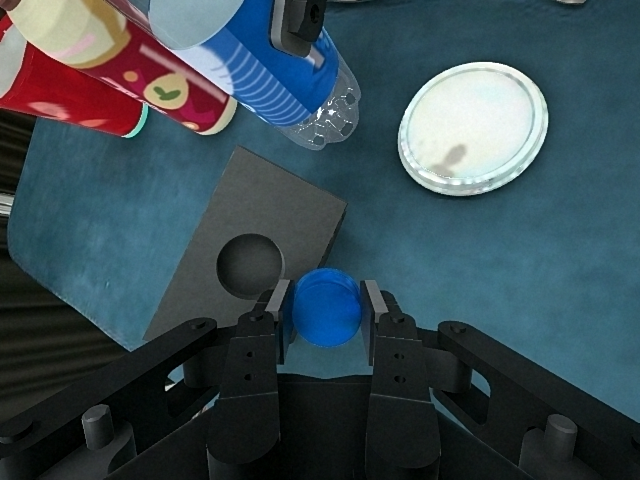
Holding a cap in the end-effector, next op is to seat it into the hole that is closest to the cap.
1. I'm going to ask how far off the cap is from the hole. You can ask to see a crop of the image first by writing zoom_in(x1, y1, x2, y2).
zoom_in(150, 150, 440, 440)
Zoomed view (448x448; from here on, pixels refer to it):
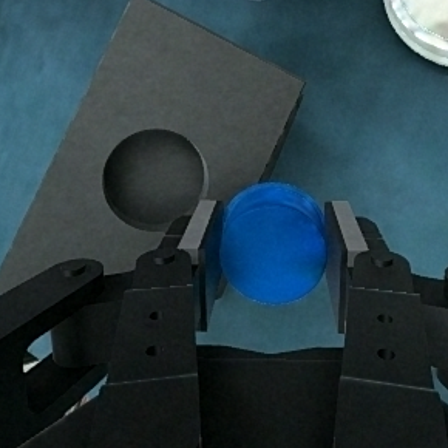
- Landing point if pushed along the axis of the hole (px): [257, 216]

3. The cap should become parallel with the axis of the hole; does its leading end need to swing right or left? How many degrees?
Left, 16 deg

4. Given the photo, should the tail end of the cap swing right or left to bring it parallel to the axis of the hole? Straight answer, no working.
Right
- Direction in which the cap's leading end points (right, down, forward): [0.02, -0.24, 0.97]
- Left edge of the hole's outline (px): [101, 183]
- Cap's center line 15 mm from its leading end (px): [273, 253]

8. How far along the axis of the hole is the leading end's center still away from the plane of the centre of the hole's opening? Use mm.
Can't tell exactly when looking along the axis: roughly 5 to 23 mm. A look from the side would help.
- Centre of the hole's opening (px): [156, 180]

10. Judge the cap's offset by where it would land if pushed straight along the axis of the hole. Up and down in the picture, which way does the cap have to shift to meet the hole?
Up

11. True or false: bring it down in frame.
False
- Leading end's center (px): [273, 231]
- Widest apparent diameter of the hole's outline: 107 px
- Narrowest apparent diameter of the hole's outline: 102 px

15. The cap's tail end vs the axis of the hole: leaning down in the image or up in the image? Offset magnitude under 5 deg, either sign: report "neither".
Down

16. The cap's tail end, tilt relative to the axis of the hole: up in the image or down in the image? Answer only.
Down
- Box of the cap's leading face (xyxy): [221, 181, 326, 278]
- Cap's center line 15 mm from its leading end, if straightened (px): [288, 245]
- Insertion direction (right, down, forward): [-0.25, -0.08, 0.96]
